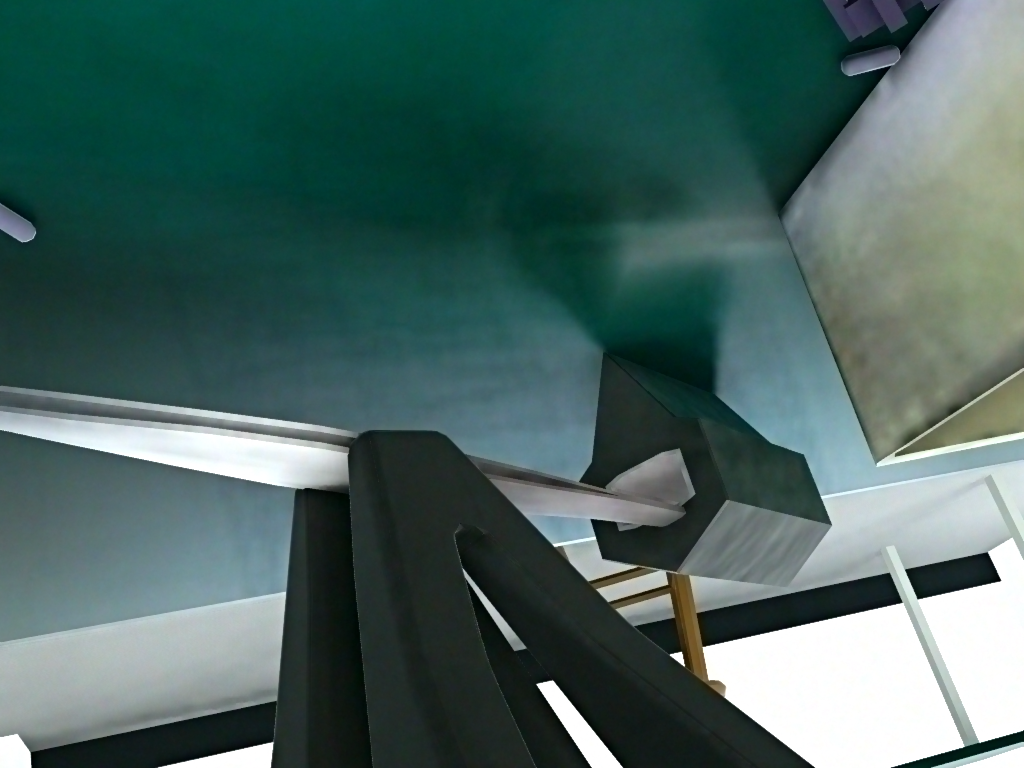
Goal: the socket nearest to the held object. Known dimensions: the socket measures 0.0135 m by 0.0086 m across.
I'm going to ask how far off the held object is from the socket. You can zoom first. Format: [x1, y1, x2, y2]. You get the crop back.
[550, 370, 790, 610]
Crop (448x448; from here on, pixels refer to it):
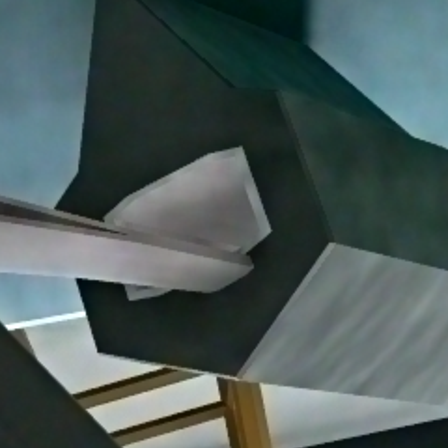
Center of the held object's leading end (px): [229, 274]
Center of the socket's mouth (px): [184, 224]
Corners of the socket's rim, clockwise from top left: [111, 211], [231, 149], [262, 237], [138, 298]
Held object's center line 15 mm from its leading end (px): [122, 256]
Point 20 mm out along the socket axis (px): [57, 195]
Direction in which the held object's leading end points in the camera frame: [0.69, 0.18, 0.70]
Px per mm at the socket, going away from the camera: 9.6
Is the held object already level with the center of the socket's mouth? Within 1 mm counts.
Yes
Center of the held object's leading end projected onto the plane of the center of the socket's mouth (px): [231, 274]
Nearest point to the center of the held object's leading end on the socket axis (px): [182, 223]
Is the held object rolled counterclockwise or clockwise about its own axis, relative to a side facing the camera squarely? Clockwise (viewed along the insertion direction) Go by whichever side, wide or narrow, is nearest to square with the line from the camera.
Counterclockwise
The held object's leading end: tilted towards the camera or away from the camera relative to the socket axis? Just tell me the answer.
Towards
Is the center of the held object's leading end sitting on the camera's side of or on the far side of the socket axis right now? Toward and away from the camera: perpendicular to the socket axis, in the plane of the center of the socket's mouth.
Camera's side
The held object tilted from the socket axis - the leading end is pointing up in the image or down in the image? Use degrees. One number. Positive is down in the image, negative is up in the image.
-1
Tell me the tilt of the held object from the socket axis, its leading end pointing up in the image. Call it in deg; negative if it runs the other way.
+1
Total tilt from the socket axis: 5 deg
